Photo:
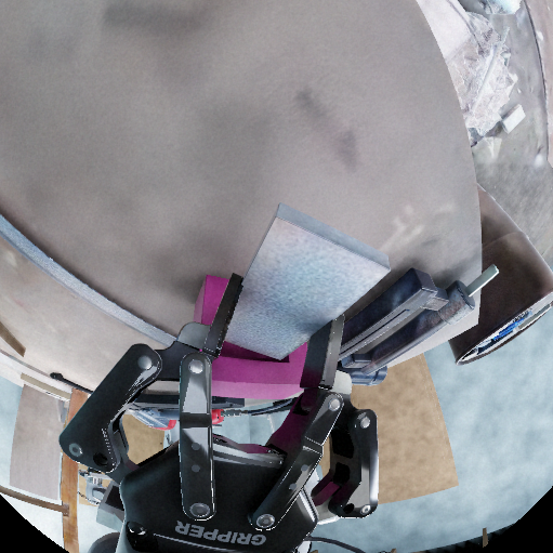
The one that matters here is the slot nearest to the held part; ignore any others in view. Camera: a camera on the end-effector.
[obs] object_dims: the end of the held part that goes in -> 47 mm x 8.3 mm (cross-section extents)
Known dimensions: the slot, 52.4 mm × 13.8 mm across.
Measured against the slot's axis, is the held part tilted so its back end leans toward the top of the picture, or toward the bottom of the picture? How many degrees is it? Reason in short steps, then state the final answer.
Leading end at (249, 344)
50 mm back along its center line: (278, 312)
If it were straight, that would be at (283, 307)
The difference has a component of 5.8 px toward the bottom of the picture
At about 1.64 px/mm, that's 5.8 / 1.64 = 3.5 mm
Its back end leans asin(3.5 / 50) = 4° that way, so its leading end points toward the top of the picture
=> down, 4 deg
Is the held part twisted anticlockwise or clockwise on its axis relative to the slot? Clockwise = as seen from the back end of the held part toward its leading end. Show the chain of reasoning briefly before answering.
Across its leading end, its midline runs from (216, 332) to (281, 354)
Matched to the slot, that would run from (214, 340) to (282, 347)
So it's rolled about 14° clockwise
=> clockwise
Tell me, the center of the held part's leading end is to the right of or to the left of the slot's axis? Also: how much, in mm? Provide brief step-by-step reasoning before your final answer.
Leading end at (249, 344), slot at (254, 351)
Gap along the axis ≈ 6.9 mm
Pushed straight in, it lands at (246, 348)
Its miss has a component of 8.7 px to the left
Scale that way ≈ 1.4 px/mm
Offset = 8.7 / 1.4 = 6.2 mm
=> left, 6.2 mm
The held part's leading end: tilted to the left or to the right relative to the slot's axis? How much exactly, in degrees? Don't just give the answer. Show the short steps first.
Leading end at (249, 344)
50 mm back along its center line: (278, 312)
If it were straight, that would be at (283, 307)
The difference has a component of 4.7 px to the left
At about 1.82 px/mm, that's 4.7 / 1.82 = 2.6 mm
Its back end leans asin(2.6 / 50) = 3° that way, so its leading end points to the right
=> right, 3 deg
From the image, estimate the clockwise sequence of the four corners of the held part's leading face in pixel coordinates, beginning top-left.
(218, 326), (282, 349), (280, 360), (214, 337)
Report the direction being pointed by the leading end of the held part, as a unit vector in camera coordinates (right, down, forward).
[-0.36, 0.64, 0.67]
